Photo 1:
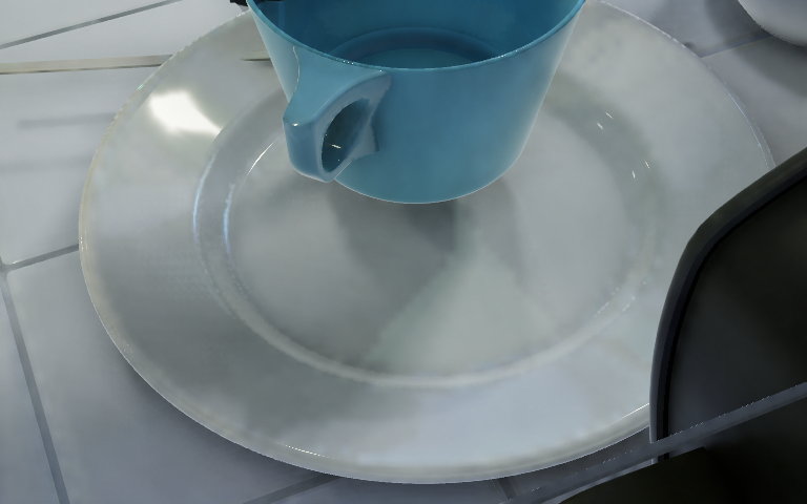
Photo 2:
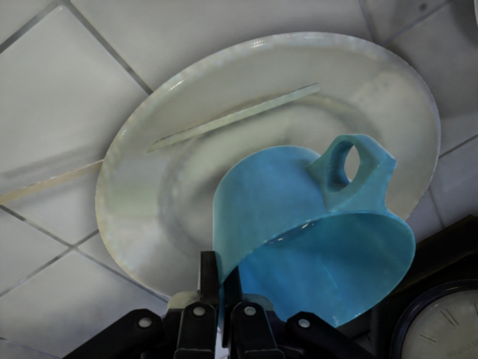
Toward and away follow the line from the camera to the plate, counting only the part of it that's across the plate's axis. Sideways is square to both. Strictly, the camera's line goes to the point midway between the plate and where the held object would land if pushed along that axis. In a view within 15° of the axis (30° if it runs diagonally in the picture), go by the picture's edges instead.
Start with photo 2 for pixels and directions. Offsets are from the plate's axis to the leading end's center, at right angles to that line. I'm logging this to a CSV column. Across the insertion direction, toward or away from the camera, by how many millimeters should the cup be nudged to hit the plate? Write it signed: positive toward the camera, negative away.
-19
